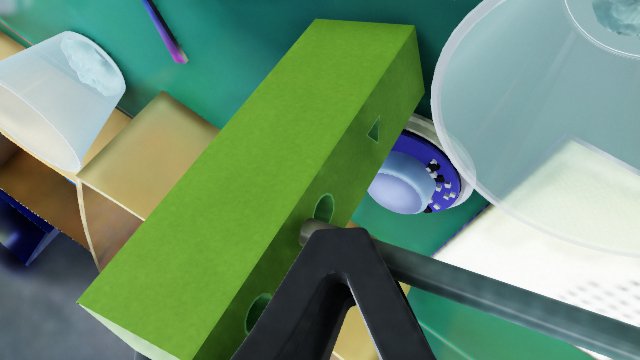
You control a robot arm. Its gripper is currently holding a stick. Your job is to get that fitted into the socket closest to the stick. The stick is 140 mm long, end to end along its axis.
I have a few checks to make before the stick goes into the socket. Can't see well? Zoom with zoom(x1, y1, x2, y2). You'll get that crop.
zoom(230, 150, 380, 300)
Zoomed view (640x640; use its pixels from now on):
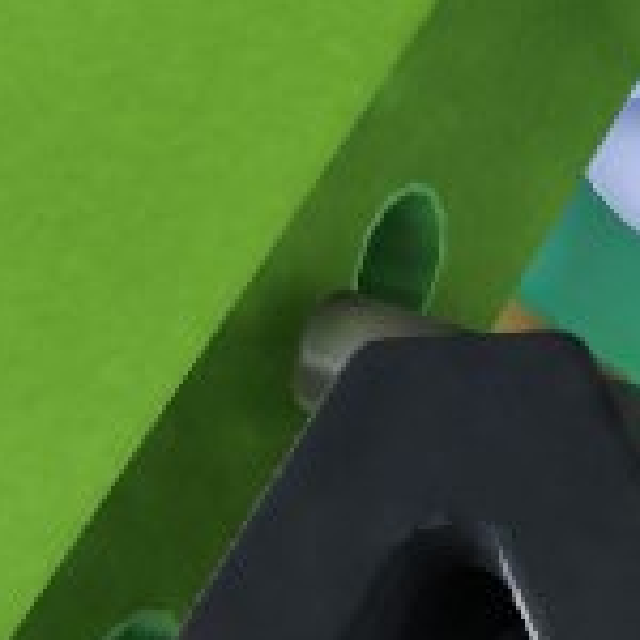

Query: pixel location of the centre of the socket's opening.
(400, 267)

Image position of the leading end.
(318, 345)

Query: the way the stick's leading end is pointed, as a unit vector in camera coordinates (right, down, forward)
[-0.87, -0.26, 0.42]

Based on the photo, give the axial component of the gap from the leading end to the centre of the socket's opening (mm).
1.1 mm

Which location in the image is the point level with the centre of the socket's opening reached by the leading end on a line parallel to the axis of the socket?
(304, 341)

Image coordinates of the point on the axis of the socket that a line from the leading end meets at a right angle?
(413, 271)

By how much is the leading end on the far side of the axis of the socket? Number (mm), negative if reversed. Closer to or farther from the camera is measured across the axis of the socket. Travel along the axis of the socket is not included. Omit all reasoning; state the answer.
-9.6

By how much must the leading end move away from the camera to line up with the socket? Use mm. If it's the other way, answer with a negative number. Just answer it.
9.6

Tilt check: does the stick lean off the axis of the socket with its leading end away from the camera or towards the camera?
towards

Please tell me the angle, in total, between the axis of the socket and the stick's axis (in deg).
5.9°
